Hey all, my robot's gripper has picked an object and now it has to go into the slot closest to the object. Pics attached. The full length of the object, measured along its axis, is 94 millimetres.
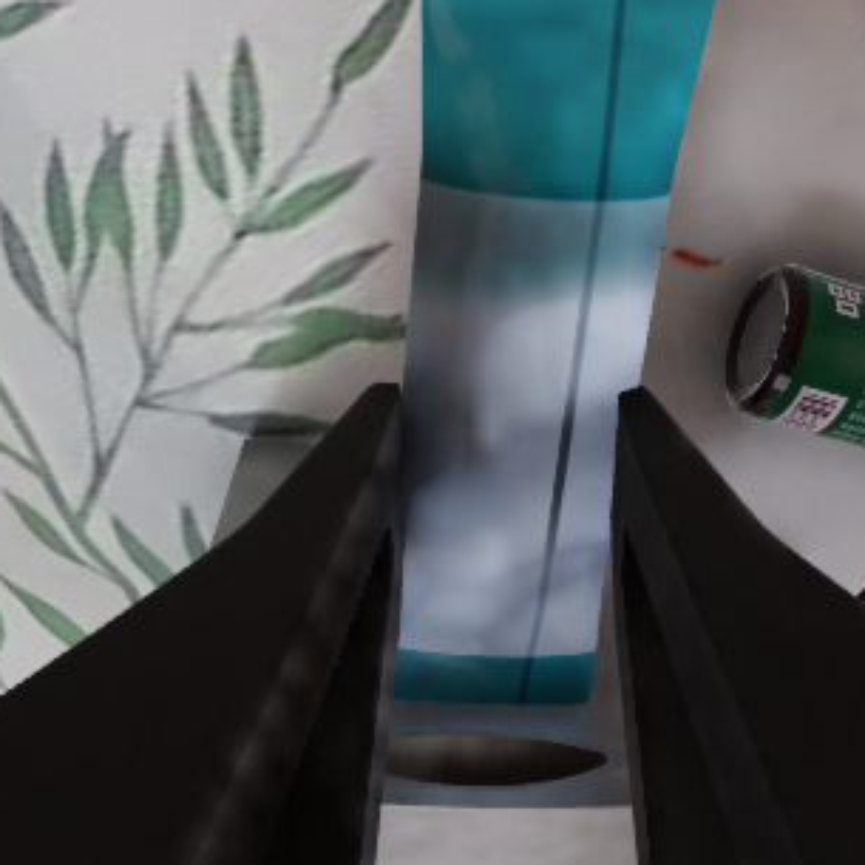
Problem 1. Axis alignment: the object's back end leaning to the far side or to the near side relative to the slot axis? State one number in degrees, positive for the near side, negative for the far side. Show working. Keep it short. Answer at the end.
Leading end at (484, 701)
50 mm back along its center line: (525, 373)
If it were straight, that would be at (515, 355)
The difference has a component of 16.0 px to the near side
At about 4.62 px/mm, that's 16.0 / 4.62 = 3.5 mm
Its back end leans asin(3.5 / 50) = 4° that way, so its leading end points to the far side
Final answer: 4

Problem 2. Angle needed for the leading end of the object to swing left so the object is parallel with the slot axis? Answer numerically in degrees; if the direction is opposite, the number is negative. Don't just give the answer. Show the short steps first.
Leading end at (484, 701)
50 mm back along its center line: (525, 373)
If it were straight, that would be at (515, 355)
The difference has a component of 11.3 px right
At about 10.07 px/mm, that's 11.3 / 10.07 = 1.1 mm
Its back end leans asin(1.1 / 50) = 1° that way, so its leading end points left
Final answer: -1

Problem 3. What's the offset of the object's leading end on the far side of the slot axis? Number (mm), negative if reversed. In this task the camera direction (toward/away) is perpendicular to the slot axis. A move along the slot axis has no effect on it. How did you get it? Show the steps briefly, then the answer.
Leading end at (484, 701), slot at (477, 760)
Gap along the axis ≈ 0.8 mm
Pushed straight in, it lands at (483, 705)
Its miss has a component of 54.9 px to the far side
Scale that way ≈ 5.77 px/mm
Offset = 54.9 / 5.77 = 9.5 mm
Final answer: 9.5
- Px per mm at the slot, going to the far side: 6.0
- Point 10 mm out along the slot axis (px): (482, 704)
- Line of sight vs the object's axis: 40°
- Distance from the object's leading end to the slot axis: 9.5 mm
